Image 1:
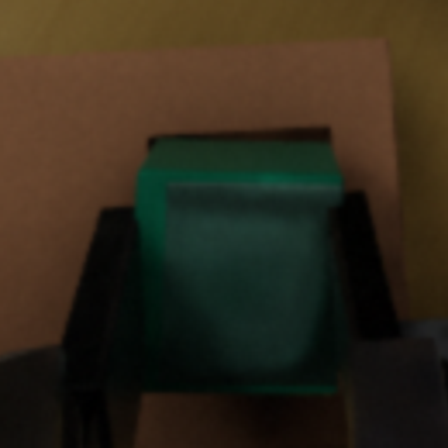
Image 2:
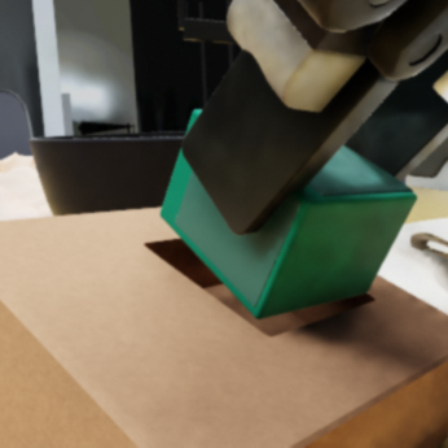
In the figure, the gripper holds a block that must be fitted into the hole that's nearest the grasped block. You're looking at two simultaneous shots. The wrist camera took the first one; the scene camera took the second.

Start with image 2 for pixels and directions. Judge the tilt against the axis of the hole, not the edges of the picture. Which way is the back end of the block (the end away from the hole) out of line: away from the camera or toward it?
Toward it

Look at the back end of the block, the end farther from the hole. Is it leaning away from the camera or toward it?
Toward it

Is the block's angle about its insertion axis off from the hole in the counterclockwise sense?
No.

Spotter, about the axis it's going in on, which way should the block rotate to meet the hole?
Counterclockwise

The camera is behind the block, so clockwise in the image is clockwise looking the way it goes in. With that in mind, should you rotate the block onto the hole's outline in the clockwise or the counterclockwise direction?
Rotate it in the counterclockwise direction.

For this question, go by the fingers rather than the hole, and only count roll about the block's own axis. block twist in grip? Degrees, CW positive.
+5.8°

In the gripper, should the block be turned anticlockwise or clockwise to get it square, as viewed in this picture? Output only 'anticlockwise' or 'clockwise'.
anticlockwise

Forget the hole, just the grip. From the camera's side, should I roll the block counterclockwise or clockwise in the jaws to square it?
counterclockwise

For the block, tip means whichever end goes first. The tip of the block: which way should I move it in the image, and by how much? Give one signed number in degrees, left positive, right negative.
-6.0°

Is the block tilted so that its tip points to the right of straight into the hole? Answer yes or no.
no

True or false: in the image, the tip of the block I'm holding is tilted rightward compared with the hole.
False

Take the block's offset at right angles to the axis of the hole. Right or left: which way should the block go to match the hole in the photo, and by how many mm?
Right, 0.7 mm
